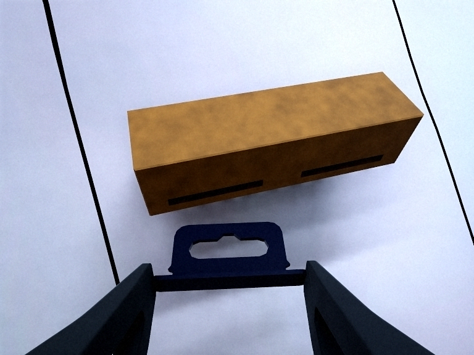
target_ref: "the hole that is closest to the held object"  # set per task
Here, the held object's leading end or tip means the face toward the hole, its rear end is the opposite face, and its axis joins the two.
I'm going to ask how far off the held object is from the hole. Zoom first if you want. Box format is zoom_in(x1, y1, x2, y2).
zoom_in(130, 110, 330, 310)
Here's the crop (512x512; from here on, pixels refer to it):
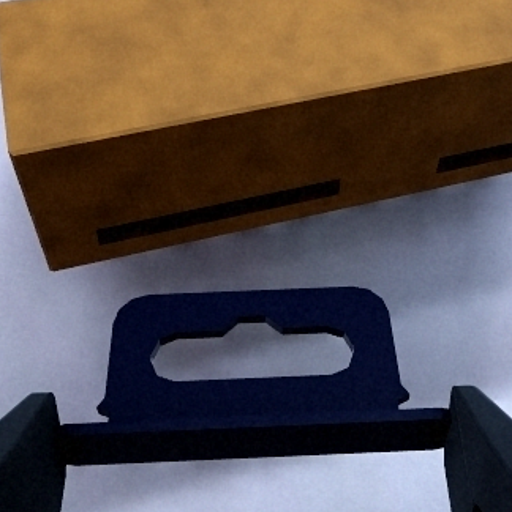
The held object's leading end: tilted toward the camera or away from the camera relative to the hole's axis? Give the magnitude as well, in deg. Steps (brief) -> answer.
If it were straight, the held object would be seen about 61° from end-on
It's seen about 54° from end-on
Its rear end leans 61 - 54 = 7° toward the camera, so its leading end points away from the camera
=> 7° away
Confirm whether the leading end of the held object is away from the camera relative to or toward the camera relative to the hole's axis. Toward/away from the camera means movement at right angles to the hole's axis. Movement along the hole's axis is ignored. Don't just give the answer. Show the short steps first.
Leading end at [250, 293], hole at [221, 211]
Gap along the axis ≈ 21.8 mm
Pushed straight in, it lands at [217, 185]
Its miss has a component of 25.8 px toward the camera
Scale that way ≈ 3.41 px/mm
Offset = 25.8 / 3.41 = 7.6 mm
=> toward
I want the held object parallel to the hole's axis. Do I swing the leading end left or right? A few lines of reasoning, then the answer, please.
Leading end at [250, 293]
20 mm back along its center line: [254, 413]
If it were straight, that would be at [287, 414]
The difference has a component of 31.8 px left
At about 7.29 px/mm, that's 31.8 / 7.29 = 4.4 mm
Its rear end leans asin(4.4 / 20) = 13° that way, so its leading end points right
=> left
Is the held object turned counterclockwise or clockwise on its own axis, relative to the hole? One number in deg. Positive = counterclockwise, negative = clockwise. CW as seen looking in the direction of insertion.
1
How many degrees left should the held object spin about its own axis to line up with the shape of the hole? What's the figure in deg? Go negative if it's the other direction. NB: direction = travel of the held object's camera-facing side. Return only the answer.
-1
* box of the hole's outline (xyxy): [95, 178, 340, 245]
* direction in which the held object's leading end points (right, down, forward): [-0.04, -0.72, 0.69]
